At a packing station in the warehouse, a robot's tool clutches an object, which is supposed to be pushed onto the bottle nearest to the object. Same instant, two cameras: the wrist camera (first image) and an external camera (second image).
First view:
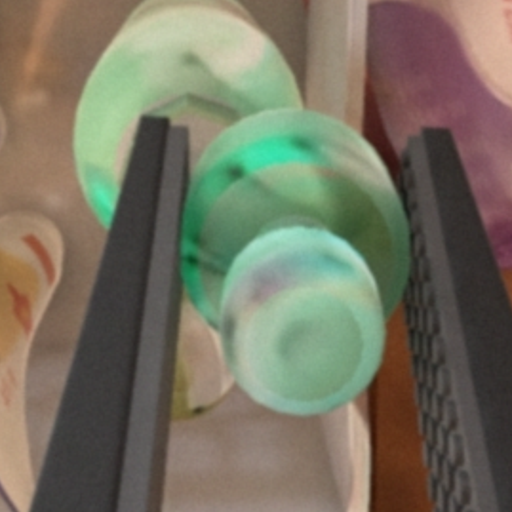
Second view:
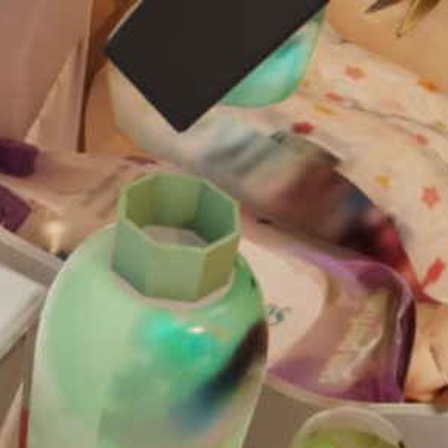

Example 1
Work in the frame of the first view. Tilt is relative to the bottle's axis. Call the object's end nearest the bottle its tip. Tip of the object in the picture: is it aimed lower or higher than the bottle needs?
higher
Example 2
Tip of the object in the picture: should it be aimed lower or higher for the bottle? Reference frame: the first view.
lower
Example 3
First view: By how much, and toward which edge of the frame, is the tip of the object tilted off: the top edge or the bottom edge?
4° toward the top edge
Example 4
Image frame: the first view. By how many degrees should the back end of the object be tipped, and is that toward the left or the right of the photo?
4°, toward the right.
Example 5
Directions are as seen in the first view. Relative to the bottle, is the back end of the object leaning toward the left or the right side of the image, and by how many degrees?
Toward the left side, 4 degrees
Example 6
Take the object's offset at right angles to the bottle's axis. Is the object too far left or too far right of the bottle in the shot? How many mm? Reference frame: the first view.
Right, 15.6 mm
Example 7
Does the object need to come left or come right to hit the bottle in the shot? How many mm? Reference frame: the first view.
Left, 15.6 mm
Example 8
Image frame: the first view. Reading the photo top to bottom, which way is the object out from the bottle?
Toward the top
